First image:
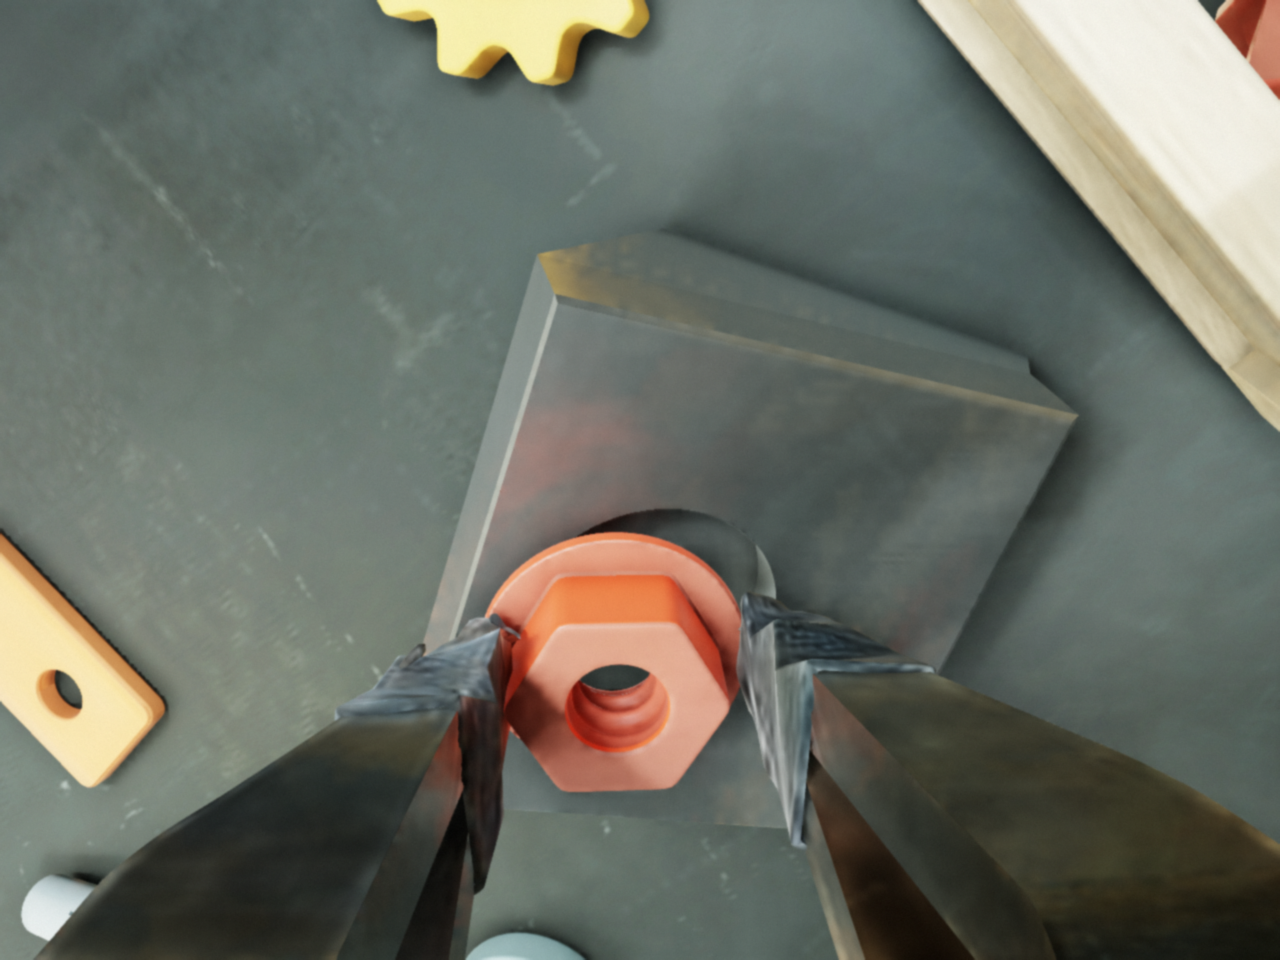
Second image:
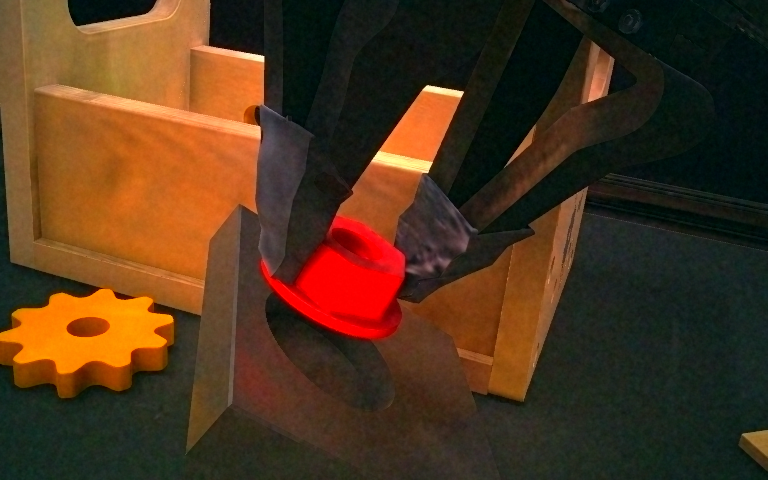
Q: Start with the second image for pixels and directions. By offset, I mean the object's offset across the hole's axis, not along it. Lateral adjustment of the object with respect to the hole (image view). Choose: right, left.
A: Right

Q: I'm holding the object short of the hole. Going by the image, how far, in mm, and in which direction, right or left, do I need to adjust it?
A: 8.7 mm, right

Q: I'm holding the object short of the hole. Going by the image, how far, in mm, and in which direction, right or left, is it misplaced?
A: 8.7 mm, left

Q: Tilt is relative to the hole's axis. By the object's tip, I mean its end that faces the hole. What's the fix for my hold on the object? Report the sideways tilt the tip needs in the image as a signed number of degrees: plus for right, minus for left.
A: -11°

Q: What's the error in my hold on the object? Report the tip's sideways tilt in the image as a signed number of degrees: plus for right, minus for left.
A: 11°
